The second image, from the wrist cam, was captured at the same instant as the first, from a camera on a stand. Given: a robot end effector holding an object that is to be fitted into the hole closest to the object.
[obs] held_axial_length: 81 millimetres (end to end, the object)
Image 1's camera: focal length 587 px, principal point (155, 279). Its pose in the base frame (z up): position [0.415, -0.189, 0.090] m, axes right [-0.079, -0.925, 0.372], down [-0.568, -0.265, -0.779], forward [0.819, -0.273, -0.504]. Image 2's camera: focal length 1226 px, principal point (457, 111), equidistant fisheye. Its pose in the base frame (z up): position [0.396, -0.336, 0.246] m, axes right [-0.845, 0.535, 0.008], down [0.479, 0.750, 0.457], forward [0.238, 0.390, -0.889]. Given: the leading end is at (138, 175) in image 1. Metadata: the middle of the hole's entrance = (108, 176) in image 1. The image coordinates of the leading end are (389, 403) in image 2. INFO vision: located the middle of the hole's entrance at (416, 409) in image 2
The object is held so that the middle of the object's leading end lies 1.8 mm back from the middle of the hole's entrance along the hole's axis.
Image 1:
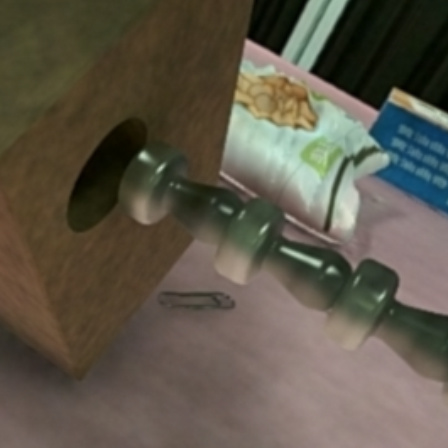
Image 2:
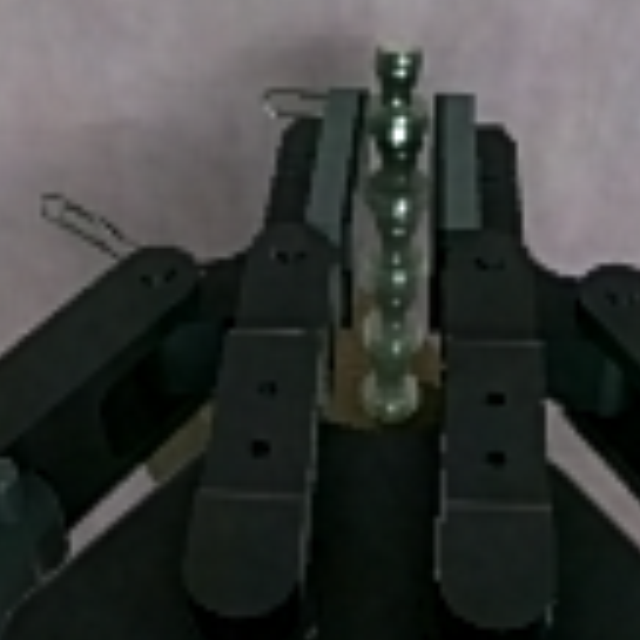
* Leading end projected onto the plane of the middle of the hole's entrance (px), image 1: (128, 168)
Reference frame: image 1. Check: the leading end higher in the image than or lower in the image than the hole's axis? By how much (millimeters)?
2.4 mm higher
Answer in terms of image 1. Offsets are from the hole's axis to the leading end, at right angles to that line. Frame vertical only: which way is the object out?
Toward the top
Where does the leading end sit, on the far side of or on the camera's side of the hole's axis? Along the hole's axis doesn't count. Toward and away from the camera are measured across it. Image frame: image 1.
Far side
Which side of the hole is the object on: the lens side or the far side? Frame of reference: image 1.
the far side
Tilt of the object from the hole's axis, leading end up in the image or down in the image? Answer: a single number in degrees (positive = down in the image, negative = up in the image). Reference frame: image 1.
3
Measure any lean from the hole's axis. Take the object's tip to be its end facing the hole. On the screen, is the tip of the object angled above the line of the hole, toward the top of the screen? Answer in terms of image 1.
No
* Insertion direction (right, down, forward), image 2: [-0.03, 0.89, 0.46]
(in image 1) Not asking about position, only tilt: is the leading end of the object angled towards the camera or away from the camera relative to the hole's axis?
Away
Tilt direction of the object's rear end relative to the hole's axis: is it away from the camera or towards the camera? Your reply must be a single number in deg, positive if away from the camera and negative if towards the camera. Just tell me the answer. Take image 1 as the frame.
-2
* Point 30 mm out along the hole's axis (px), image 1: (298, 296)
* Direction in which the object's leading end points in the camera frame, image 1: [-0.82, -0.49, 0.28]
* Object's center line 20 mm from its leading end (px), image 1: (260, 240)
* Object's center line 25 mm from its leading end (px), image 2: (391, 308)
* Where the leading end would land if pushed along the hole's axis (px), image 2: (389, 409)
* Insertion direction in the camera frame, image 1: [-0.81, -0.54, 0.24]
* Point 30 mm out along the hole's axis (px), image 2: (418, 289)
